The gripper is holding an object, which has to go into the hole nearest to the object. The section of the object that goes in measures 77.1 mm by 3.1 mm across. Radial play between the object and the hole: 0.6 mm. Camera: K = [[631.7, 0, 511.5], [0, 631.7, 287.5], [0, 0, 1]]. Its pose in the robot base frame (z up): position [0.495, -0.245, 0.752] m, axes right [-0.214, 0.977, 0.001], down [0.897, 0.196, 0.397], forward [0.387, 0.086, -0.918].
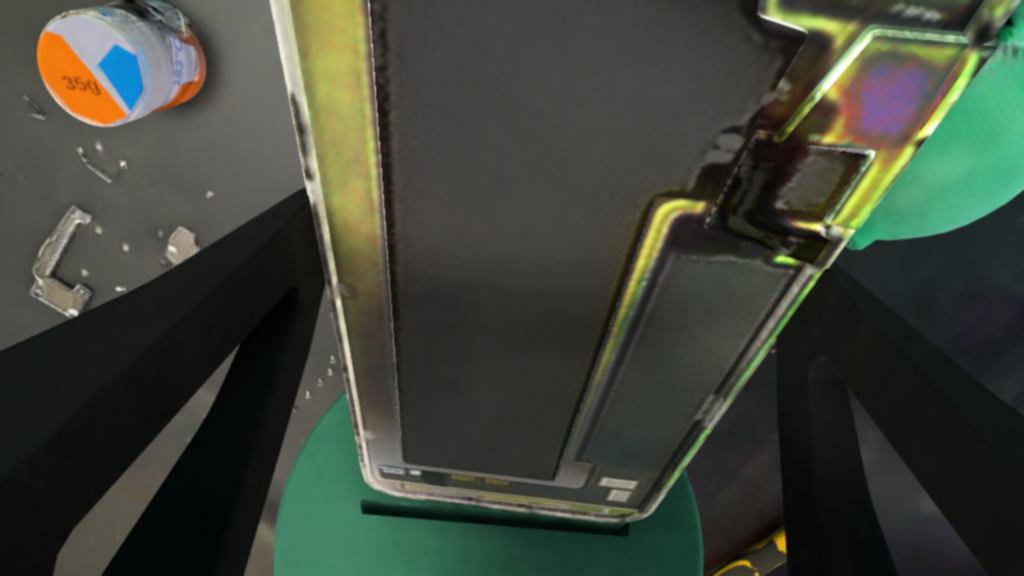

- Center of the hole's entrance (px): (496, 517)
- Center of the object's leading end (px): (502, 505)
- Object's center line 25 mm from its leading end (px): (513, 467)
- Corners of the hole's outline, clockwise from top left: (360, 498), (628, 521), (629, 536), (358, 513)
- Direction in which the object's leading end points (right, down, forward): [-0.12, 0.64, 0.76]
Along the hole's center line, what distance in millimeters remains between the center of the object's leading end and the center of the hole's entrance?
Hard to tell when looking along the axis: probably 0 to 19 mm. A look from the side would help.
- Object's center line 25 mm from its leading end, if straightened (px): (512, 479)
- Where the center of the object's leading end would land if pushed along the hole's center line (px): (498, 516)
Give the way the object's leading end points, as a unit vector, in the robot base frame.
[0.89, 0.08, -0.45]
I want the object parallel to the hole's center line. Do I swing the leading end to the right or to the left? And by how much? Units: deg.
0 degrees
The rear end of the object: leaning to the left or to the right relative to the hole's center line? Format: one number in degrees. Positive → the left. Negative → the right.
0
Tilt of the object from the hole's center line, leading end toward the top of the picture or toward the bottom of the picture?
Down
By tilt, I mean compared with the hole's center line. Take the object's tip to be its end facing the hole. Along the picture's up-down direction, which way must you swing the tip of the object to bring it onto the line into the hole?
Upward
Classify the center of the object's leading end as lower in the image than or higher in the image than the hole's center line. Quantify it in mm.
0.5 mm higher
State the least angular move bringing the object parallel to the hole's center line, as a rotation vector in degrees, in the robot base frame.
[-1, 7, 0]
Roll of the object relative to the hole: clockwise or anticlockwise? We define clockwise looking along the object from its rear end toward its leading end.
Clockwise
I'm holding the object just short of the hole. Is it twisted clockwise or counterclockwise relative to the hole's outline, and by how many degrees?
Clockwise, 2 degrees.
